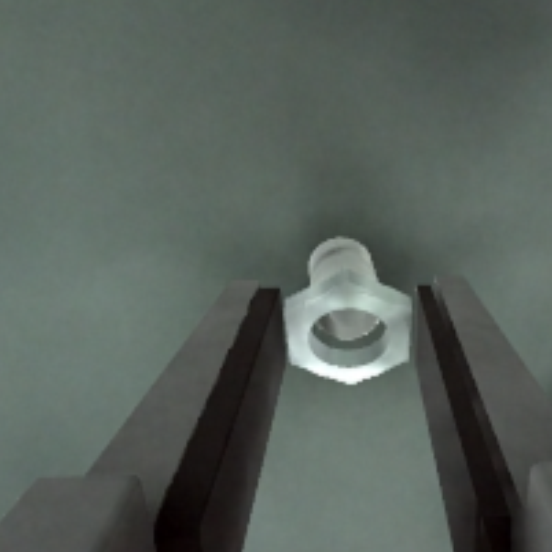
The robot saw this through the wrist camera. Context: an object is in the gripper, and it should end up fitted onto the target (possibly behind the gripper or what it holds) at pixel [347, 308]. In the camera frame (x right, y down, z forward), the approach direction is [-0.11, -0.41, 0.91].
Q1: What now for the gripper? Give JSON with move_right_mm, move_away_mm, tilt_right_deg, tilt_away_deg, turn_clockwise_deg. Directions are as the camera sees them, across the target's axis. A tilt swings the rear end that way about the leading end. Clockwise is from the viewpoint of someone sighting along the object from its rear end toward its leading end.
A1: {"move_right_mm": 0.2, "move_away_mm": -0.6, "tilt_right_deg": 6, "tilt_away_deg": -15, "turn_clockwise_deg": 0}
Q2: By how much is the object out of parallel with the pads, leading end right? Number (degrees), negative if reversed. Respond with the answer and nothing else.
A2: -1
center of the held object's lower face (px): (348, 322)
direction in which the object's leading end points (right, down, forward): [-0.04, -0.64, 0.77]
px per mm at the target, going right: 6.7
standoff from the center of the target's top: 3.2 mm
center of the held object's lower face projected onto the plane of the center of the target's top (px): (347, 312)
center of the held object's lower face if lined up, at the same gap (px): (349, 318)
